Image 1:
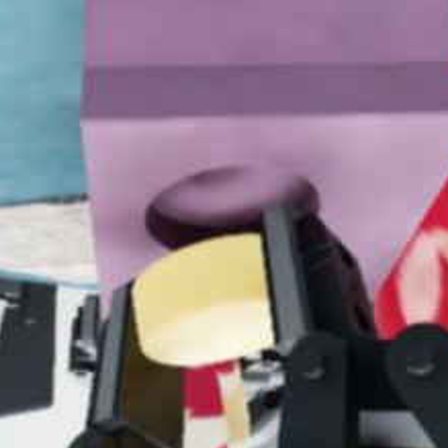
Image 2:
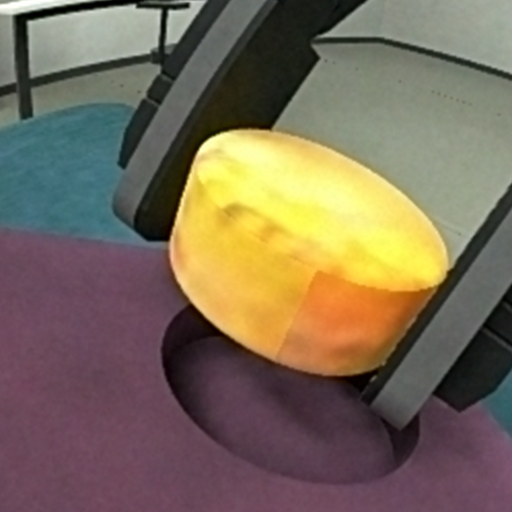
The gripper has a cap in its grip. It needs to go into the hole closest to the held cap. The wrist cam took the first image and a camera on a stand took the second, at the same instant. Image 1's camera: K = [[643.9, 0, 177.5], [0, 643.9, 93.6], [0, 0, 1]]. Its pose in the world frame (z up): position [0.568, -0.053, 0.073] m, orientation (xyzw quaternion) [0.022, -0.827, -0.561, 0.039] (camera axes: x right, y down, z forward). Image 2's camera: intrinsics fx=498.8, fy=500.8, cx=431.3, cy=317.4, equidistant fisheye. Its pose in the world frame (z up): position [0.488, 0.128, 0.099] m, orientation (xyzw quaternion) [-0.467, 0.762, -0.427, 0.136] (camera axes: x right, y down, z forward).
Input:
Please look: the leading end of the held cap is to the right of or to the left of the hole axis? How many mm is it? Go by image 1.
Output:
left, 7 mm
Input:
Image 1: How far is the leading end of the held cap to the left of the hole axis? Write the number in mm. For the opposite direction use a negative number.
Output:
7
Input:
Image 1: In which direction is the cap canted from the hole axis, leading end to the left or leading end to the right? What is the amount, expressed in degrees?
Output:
left, 8 deg
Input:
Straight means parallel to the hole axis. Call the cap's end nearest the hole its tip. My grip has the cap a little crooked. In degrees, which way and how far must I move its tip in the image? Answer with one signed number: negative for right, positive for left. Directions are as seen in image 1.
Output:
-8°
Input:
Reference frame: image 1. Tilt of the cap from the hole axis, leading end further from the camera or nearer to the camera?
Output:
nearer
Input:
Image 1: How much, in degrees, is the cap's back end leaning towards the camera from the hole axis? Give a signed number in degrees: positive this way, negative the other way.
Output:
-4
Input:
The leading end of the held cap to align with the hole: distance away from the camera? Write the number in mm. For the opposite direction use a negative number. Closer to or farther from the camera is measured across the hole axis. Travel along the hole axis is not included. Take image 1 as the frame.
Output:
-2
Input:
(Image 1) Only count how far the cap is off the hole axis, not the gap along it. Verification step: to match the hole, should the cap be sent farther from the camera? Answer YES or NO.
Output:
NO
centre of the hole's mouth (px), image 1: (232, 216)
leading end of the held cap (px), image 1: (211, 269)
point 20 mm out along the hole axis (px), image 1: (243, 291)
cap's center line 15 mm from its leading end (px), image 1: (226, 330)
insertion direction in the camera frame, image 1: [-0.07, -0.74, 0.67]
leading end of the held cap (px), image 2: (291, 283)
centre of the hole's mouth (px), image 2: (297, 373)
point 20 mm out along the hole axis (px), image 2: (346, 266)
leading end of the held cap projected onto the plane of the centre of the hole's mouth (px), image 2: (265, 346)
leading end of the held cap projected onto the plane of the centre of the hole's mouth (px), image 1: (206, 224)
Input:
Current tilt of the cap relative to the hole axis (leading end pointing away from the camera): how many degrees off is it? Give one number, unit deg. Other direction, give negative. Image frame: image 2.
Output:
8
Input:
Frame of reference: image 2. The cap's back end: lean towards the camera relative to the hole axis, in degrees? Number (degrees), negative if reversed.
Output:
8
